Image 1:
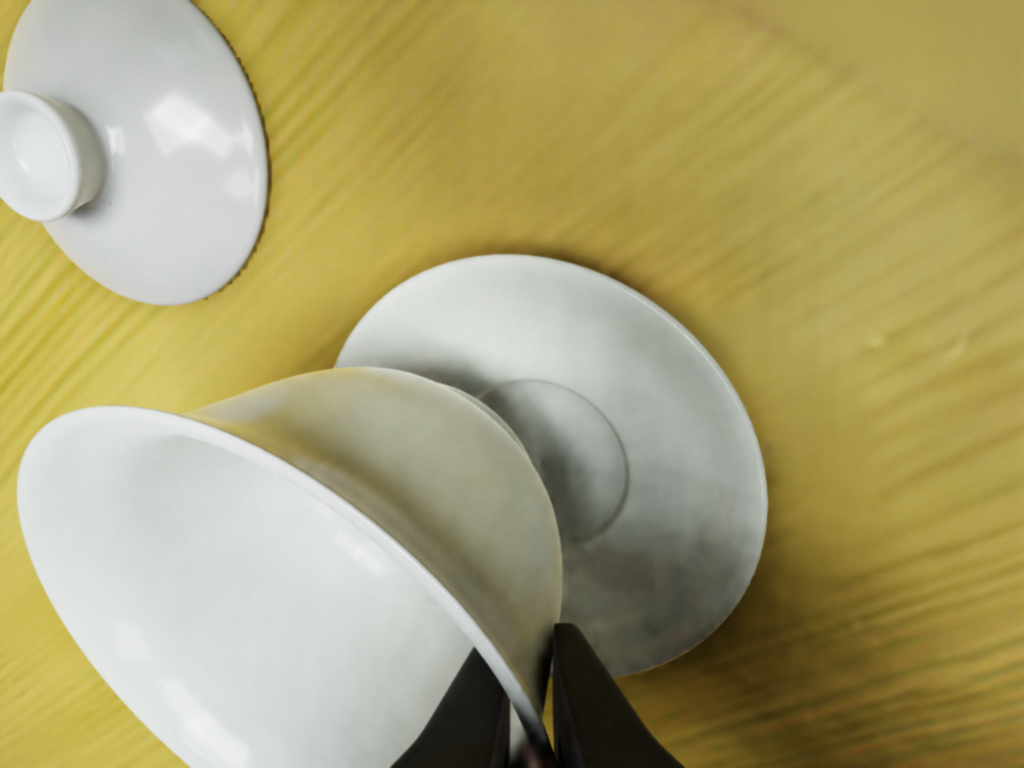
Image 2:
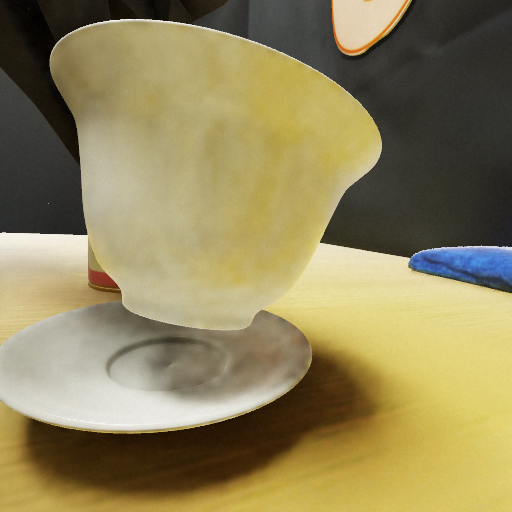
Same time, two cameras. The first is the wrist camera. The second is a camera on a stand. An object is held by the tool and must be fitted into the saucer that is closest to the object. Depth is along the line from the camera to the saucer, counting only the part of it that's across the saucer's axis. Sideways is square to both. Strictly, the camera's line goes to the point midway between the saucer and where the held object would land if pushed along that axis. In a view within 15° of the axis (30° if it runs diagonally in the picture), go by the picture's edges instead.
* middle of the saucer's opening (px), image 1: (521,487)
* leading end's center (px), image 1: (448,464)
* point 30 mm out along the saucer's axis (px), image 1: (458,570)
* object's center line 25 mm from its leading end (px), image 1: (373,553)
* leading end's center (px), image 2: (188,312)
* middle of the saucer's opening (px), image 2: (171,333)
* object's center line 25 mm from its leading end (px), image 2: (206,228)
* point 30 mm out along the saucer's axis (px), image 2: (174,242)
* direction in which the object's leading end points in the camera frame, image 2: [-0.20, 0.98, -0.04]
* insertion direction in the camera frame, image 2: [-0.06, 0.99, 0.12]
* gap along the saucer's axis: 10.9 mm
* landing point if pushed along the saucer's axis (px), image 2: (187,348)
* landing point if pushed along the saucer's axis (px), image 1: (471,440)

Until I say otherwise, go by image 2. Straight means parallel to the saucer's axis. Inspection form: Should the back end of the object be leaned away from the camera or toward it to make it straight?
The back end should be leaned 7° toward the camera.

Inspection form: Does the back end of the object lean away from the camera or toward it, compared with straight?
The back end leans 7° away from the camera.

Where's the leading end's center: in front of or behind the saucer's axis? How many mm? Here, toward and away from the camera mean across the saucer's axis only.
in front, 12.4 mm

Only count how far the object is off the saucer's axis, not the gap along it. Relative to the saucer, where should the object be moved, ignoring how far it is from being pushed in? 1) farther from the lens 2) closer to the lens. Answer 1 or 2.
1

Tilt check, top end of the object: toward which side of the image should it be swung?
Left
